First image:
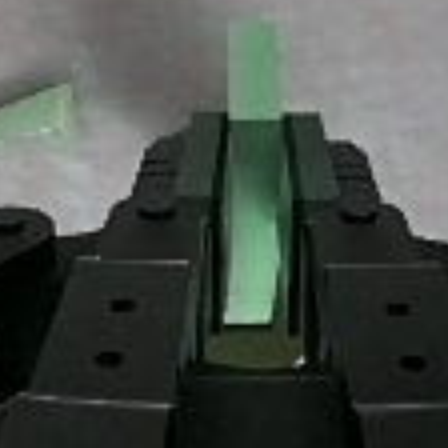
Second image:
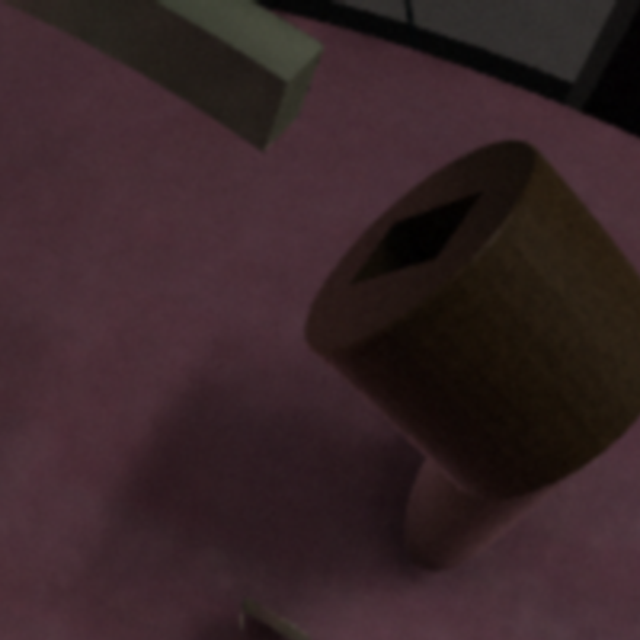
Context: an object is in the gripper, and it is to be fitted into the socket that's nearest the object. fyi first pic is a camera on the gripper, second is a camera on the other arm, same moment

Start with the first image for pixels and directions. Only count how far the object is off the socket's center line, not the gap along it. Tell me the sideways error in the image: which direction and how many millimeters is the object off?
Right, 2 mm
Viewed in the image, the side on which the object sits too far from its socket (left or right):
Right
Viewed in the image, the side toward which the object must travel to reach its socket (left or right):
Left
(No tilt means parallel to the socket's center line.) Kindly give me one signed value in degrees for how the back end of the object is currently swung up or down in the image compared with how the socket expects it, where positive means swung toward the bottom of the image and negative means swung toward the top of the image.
-21°
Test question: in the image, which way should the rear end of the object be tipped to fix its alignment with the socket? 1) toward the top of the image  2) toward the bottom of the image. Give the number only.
2
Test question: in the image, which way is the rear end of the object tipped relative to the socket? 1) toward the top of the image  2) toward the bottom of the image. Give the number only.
1
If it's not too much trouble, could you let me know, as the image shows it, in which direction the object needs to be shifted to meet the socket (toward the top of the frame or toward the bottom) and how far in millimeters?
Toward the top of the frame, 3 mm
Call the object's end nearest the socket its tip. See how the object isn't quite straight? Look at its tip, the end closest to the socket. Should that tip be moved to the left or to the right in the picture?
Right
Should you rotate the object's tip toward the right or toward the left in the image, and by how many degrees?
Toward the right, 2°
